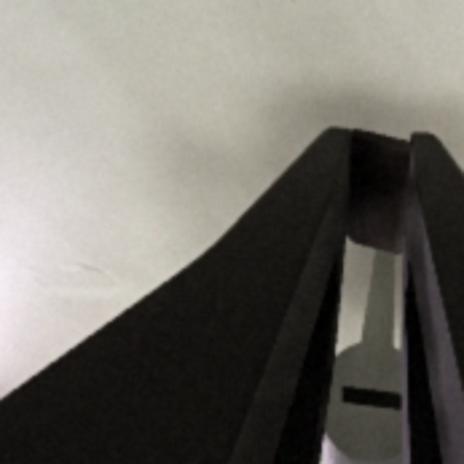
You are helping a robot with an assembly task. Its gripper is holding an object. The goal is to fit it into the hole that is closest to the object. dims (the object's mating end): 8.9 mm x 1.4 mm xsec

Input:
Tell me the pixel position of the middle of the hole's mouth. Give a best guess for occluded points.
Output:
(372, 397)
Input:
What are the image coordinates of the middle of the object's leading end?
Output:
(376, 245)
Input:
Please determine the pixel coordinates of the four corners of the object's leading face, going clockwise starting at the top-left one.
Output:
(349, 233), (406, 249), (403, 258), (346, 240)
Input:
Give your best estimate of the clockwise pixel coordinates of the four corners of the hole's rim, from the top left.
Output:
(341, 385), (403, 393), (402, 410), (339, 402)
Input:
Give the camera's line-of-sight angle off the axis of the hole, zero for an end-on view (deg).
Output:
19
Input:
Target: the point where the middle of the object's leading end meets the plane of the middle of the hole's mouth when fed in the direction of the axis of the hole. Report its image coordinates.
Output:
(374, 336)
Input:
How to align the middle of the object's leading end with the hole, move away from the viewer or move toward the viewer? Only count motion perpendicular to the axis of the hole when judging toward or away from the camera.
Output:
Toward
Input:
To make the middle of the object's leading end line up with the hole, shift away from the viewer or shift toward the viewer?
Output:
Toward
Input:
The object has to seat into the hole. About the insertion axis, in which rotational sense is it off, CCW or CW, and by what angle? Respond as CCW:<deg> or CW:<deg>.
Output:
CW:13
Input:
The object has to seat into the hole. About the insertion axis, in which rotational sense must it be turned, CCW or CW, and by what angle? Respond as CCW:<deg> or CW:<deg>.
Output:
CCW:13
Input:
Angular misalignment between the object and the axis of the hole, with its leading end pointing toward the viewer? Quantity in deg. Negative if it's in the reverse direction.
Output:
7
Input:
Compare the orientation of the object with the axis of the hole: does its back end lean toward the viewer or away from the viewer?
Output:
Away
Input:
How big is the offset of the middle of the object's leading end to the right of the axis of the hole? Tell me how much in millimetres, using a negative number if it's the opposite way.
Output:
0
